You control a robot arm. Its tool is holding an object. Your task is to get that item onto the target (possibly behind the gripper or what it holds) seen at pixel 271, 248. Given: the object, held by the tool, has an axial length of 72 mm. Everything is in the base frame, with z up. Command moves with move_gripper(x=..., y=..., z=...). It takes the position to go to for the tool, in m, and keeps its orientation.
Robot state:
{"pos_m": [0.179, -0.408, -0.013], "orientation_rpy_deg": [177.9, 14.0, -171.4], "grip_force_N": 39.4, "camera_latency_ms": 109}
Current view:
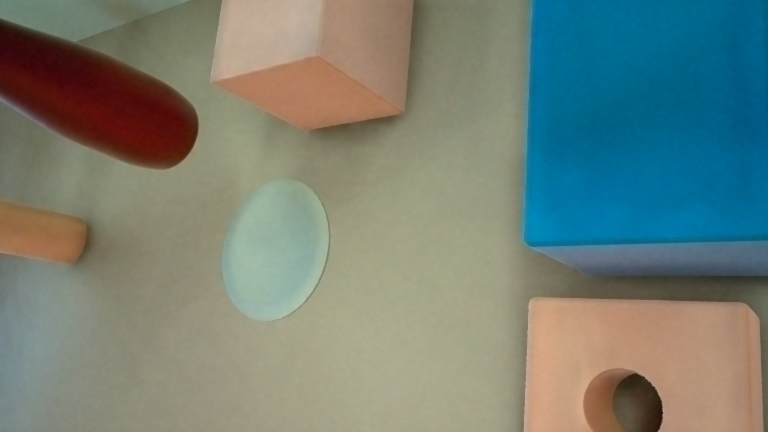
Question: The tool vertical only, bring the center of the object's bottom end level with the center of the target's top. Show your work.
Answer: Now at [0.179, -0.408, -0.013]
Move by [0.000, 0.000, -0.025]
x: 0.179 + 0.000 = 0.179
y: -0.408 + 0.000 = -0.408
z: -0.013 - 0.025 = -0.038
=> move_gripper(x=0.179, y=-0.408, z=-0.038)

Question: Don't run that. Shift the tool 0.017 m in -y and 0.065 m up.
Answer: move_gripper(x=0.179, y=-0.425, z=0.052)
